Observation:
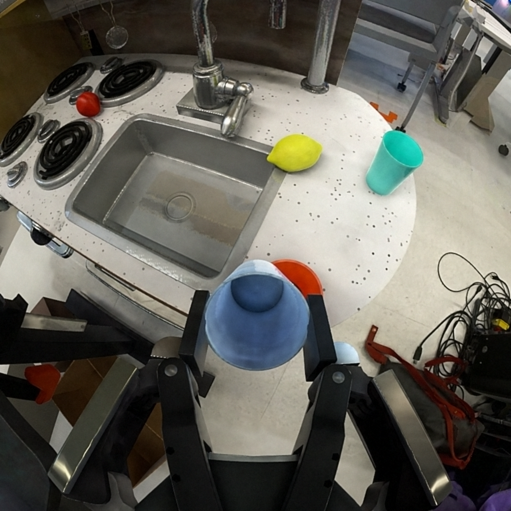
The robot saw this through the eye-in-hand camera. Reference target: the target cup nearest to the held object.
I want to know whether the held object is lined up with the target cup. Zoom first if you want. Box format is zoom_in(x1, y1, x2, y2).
zoom_in(150, 170, 350, 370)
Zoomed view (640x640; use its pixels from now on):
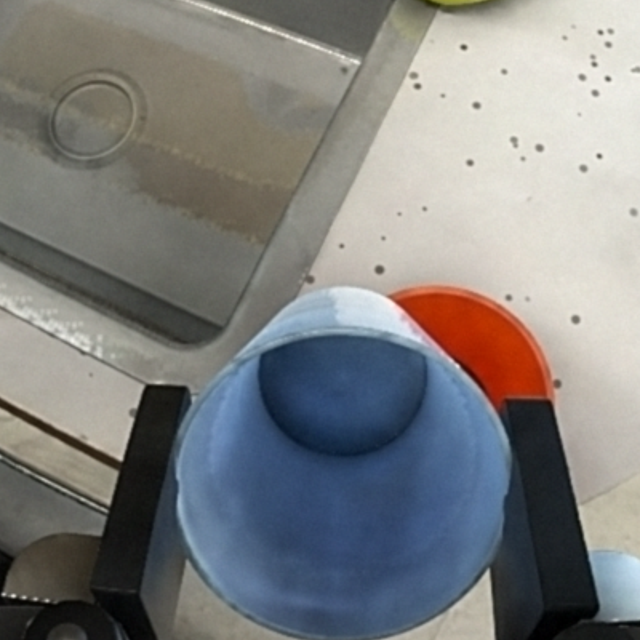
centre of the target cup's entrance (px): (438, 400)
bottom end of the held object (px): (342, 373)
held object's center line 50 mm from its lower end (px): (341, 457)
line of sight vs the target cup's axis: 10 degrees
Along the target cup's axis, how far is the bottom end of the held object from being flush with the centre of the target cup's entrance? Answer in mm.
Unclear when looking along the axis: probably 20 to 41 mm. A side view would help.
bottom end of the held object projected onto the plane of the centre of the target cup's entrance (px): (342, 390)
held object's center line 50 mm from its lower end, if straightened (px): (342, 318)
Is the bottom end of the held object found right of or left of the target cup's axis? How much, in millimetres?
left, 23 mm
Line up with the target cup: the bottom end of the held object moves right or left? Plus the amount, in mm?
right, 23 mm
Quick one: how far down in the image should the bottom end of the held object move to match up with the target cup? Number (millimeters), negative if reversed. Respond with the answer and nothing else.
3
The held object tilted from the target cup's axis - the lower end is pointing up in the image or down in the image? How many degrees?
up, 25 degrees
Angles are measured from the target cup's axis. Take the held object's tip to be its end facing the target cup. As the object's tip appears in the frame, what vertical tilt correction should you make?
Tip tilted down
